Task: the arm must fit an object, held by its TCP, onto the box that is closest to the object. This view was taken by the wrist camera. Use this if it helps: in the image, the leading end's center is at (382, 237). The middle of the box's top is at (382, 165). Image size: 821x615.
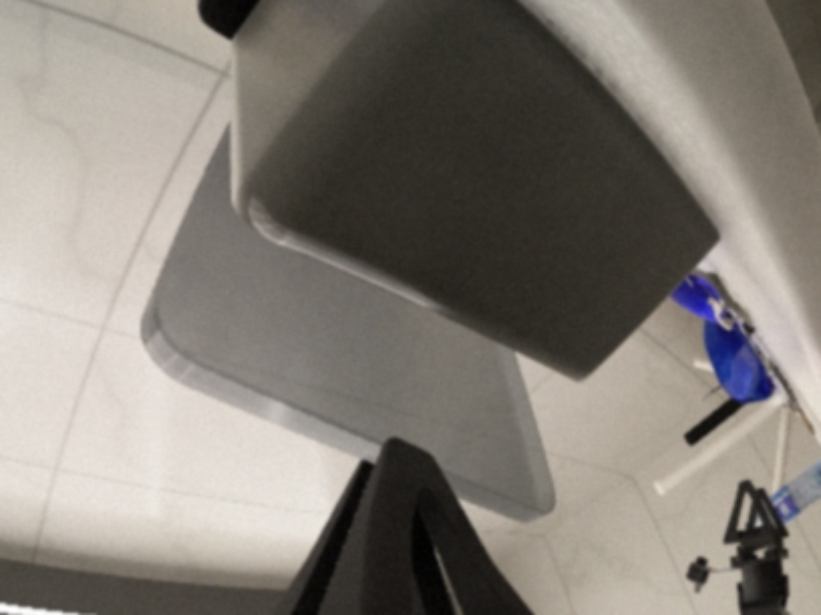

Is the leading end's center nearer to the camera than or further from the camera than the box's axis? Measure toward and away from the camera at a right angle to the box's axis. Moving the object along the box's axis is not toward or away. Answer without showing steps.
nearer
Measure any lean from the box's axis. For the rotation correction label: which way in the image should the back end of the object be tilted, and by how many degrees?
Right, 4°
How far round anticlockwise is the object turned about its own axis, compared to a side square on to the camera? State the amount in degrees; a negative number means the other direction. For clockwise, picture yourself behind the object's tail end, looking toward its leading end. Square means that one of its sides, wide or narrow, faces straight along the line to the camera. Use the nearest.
-24
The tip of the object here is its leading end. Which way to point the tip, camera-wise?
Away from the camera.
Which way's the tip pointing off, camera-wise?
Toward the camera.
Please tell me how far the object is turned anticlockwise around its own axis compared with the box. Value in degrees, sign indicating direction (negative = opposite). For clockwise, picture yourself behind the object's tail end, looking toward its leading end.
9
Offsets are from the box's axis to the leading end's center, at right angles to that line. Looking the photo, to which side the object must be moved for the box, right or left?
Left
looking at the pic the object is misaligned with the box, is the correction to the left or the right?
to the left
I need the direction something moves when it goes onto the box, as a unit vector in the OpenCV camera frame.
[0.56, -0.60, -0.57]
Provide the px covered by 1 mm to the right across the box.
2.4
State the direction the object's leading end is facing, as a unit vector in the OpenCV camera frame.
[0.60, -0.53, -0.60]
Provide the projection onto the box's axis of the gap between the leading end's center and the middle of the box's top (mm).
17.9 mm
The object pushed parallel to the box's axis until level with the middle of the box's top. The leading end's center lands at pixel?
(410, 203)
